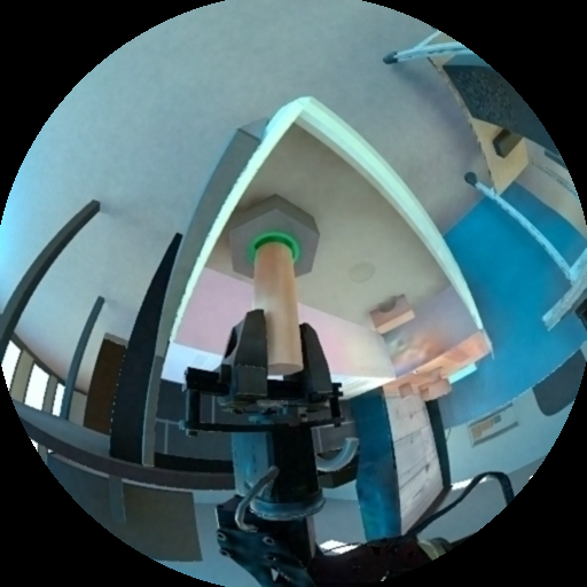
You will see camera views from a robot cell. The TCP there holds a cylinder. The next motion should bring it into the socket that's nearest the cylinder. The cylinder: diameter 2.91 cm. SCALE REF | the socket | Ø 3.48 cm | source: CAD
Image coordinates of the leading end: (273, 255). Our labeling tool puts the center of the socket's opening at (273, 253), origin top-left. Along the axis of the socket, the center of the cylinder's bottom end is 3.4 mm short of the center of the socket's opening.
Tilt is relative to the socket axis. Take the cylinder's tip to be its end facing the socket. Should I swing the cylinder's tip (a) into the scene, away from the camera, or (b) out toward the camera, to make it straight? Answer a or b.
a
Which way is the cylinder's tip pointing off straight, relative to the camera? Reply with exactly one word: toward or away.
toward
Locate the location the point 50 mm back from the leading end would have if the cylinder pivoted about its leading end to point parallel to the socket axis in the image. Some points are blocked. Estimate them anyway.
(276, 306)
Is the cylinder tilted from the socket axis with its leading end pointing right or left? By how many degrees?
right, 1°
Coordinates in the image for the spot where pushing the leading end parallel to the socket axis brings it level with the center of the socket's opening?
(273, 253)
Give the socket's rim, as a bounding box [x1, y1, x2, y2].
[252, 235, 295, 269]
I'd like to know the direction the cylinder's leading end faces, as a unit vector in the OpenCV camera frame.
[-0.07, -0.82, 0.57]
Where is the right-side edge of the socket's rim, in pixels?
(295, 252)
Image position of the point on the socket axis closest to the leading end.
(273, 256)
